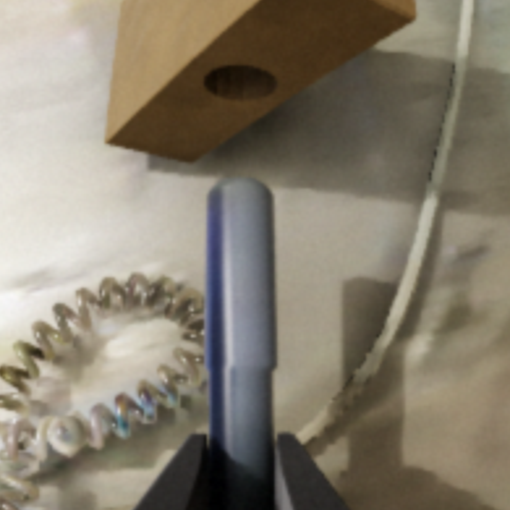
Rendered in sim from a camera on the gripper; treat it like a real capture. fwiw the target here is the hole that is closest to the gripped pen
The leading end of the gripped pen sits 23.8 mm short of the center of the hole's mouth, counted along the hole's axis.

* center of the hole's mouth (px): (240, 83)
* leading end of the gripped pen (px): (240, 185)
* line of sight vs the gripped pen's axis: 68.8°
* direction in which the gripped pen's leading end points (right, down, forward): [-0.01, -0.98, 0.17]
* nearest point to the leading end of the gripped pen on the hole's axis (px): (238, 189)
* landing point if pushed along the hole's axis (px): (243, 78)
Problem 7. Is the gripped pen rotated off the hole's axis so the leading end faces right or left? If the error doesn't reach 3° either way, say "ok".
ok
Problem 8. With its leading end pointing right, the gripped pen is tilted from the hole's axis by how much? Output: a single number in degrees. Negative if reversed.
-0.9
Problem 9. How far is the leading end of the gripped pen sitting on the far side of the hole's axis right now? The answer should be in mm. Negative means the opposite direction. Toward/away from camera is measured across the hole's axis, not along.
-2.4
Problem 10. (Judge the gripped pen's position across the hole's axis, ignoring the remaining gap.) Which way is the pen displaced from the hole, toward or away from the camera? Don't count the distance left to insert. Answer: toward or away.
toward
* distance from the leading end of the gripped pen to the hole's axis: 2.4 mm
